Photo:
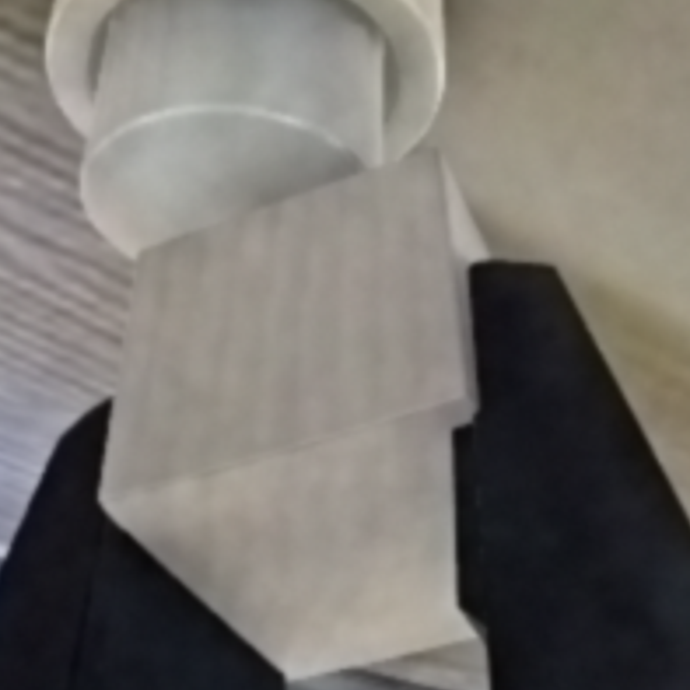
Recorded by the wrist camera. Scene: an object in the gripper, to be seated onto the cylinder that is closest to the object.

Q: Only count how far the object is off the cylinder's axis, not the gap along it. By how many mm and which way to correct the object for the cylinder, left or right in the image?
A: 11.8 mm left

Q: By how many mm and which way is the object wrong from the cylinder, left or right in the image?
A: 11.8 mm right

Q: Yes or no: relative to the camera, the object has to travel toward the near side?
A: Yes

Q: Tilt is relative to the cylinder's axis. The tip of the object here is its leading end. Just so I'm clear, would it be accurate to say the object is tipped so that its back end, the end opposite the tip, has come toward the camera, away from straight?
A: Yes

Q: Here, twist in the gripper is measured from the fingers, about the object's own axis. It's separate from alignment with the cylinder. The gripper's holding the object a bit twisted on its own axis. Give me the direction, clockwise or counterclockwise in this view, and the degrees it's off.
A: Clockwise, 5°

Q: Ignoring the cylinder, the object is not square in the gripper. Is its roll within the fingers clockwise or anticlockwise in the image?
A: Clockwise

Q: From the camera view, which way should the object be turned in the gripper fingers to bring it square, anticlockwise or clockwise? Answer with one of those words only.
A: anticlockwise
